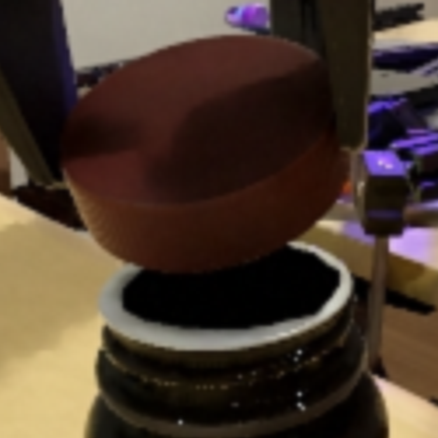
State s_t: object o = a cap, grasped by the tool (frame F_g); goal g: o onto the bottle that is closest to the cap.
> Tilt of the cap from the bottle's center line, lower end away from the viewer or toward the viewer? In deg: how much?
22° away

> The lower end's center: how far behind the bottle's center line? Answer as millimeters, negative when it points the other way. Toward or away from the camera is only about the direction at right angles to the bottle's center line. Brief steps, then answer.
Lower end at (215, 172), bottle at (226, 281)
Gap along the axis ≈ 13.7 mm
Pushed straight on, it lands at (222, 256)
Its miss has a component of 25.7 px away from the viewer
Scale that way ≈ 2.71 px/mm
Offset = 25.7 / 2.71 = 9.5 mm
Answer: 9.5

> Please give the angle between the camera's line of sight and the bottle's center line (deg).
65

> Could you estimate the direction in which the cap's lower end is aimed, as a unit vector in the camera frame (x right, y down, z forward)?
[0.17, 0.70, 0.69]

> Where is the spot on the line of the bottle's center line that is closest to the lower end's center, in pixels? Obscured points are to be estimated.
(218, 191)

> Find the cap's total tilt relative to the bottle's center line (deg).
24

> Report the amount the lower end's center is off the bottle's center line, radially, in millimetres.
9.5
